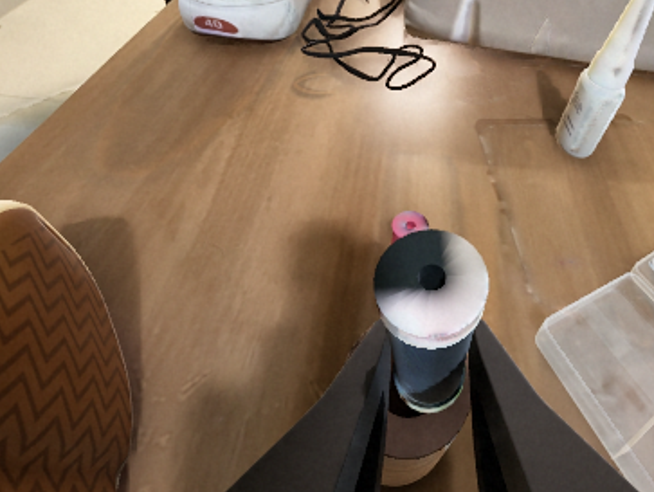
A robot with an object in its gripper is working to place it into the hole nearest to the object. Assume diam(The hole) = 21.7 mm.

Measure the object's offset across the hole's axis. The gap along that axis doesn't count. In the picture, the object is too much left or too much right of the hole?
Too much right
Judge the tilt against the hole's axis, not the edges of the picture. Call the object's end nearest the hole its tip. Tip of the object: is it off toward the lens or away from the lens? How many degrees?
Away from the lens, 6°
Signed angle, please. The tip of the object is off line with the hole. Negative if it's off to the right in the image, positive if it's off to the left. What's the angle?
-6°
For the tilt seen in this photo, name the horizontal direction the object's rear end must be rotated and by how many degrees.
Right, 6°
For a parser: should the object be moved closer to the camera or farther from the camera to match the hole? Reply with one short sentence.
It should be moved farther from the camera.
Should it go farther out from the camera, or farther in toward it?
Farther out from the camera, 1.6 mm.
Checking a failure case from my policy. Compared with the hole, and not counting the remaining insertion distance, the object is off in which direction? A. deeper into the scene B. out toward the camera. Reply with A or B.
B
